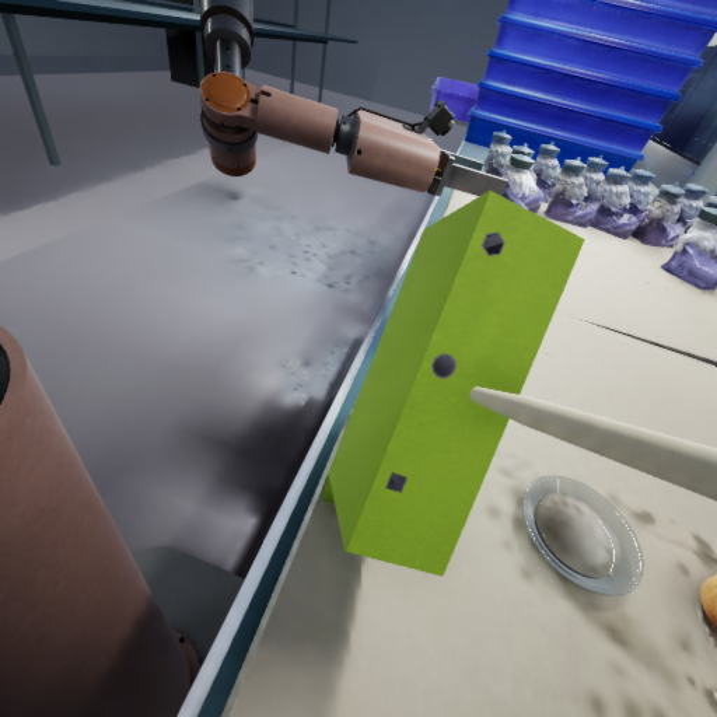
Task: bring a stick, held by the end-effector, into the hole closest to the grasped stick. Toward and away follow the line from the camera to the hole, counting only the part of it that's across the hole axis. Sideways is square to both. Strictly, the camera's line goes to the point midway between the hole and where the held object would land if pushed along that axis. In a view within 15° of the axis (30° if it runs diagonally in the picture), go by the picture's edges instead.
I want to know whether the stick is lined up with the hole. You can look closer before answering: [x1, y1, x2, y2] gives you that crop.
[380, 320, 560, 500]
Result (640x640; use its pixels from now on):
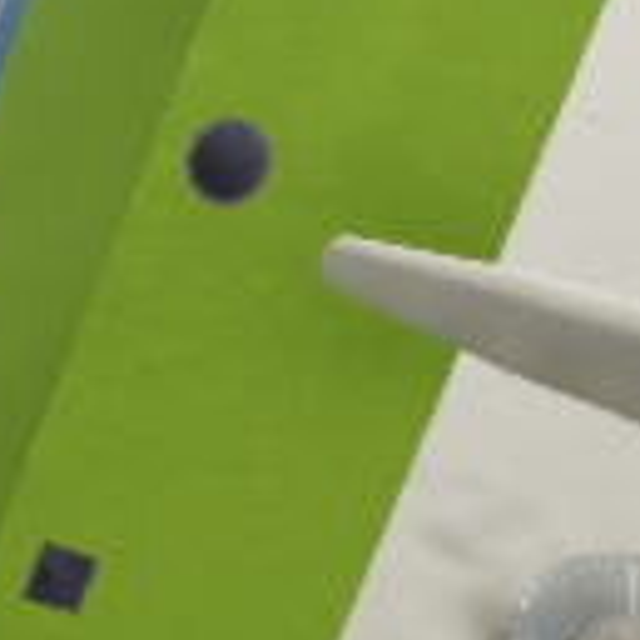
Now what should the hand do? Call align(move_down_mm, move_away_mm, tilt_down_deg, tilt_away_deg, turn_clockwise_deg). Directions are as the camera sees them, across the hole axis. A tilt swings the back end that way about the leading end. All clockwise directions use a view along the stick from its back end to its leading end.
align(-3.0, -1.4, 4, 0, 0)
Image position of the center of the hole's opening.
(228, 162)
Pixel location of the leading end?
(341, 262)
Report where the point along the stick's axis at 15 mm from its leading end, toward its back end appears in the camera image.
(493, 313)
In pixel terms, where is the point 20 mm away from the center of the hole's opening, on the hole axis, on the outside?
(363, 215)
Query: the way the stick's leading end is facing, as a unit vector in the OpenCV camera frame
[-0.19, -0.07, 0.98]
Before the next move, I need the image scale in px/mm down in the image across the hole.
13.9
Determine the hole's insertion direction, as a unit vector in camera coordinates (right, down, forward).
[-0.17, -0.13, 0.98]
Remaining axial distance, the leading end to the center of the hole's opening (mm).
17.6 mm
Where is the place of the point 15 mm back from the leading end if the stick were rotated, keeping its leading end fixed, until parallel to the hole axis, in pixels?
(486, 332)
